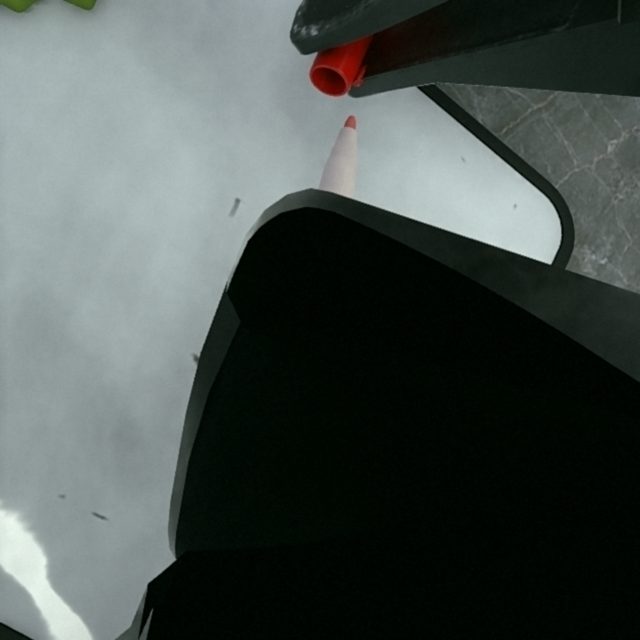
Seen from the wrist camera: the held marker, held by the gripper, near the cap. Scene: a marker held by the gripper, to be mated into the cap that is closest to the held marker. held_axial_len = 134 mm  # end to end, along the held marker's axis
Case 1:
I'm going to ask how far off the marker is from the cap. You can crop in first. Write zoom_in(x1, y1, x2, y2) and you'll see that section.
zoom_in(260, 0, 430, 170)
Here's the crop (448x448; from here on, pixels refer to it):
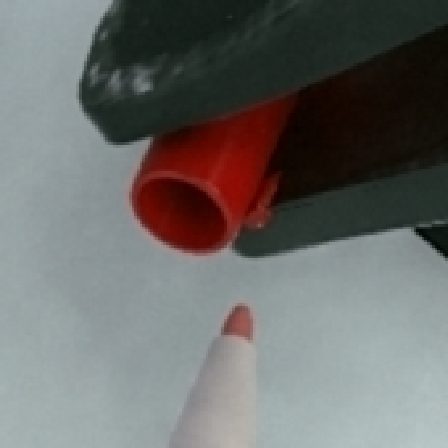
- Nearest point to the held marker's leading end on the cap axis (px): [161, 260]
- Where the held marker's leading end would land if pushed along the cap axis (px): [262, 260]
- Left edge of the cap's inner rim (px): [137, 192]
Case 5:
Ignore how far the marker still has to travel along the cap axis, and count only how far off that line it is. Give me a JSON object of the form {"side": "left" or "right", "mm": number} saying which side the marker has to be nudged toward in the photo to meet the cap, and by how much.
{"side": "left", "mm": 8.5}
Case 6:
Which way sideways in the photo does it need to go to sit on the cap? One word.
left
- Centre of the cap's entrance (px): [181, 214]
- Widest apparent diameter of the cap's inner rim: 98 px
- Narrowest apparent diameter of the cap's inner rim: 62 px
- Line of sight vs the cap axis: 52.9°
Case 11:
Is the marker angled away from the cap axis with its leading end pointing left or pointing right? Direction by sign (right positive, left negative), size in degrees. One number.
-9.1
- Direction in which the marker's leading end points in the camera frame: [0.21, -0.96, 0.21]
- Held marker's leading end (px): [243, 306]
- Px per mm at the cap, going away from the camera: 7.1
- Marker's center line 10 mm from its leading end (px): [221, 404]
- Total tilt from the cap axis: 9.5°
